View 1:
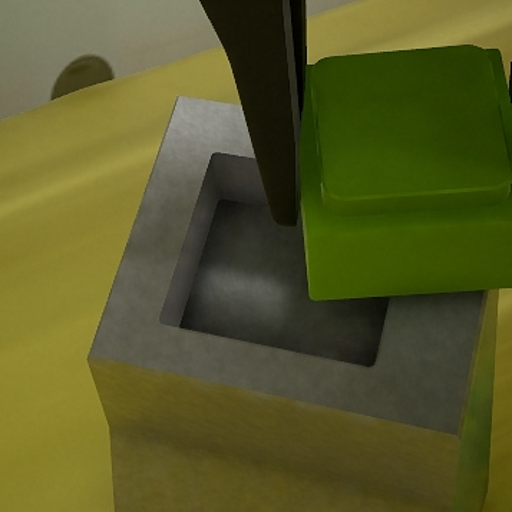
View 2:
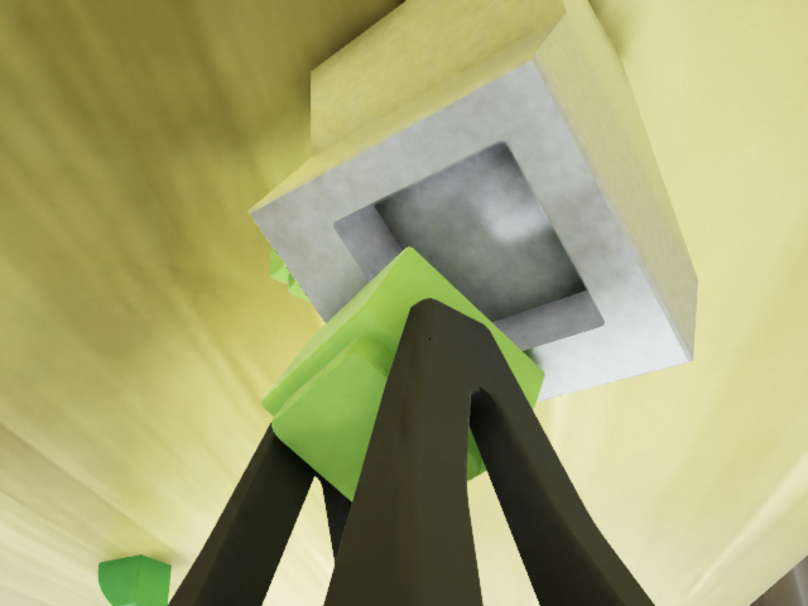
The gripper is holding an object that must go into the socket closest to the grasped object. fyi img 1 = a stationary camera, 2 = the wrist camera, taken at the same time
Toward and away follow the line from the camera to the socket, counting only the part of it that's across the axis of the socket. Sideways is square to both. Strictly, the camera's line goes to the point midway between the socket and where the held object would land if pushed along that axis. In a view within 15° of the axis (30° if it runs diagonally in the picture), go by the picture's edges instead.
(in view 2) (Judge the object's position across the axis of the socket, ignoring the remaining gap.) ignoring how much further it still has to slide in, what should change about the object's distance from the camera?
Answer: make it closer
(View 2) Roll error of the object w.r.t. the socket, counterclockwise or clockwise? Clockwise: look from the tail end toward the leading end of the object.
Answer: Counterclockwise
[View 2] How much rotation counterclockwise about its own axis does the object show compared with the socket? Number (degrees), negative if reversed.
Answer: +17
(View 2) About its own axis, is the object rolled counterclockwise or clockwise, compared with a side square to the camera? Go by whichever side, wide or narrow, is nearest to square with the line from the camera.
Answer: Clockwise
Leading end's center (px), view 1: [402, 208]
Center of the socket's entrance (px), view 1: [288, 253]
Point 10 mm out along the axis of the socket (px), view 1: [285, 219]
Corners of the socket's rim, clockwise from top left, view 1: [212, 151], [415, 185], [374, 368], [157, 323]
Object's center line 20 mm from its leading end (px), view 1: [406, 134]
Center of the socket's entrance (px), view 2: [464, 272]
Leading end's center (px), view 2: [421, 356]
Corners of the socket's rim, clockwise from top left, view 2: [330, 223], [504, 138], [606, 325], [433, 378]
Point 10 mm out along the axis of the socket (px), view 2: [446, 304]
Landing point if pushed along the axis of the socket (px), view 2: [422, 353]
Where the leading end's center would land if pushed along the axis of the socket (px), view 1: [402, 211]
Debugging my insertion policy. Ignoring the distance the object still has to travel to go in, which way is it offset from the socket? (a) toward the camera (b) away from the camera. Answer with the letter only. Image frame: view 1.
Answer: b
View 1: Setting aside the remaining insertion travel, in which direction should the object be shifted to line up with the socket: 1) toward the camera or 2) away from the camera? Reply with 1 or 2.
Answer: 1
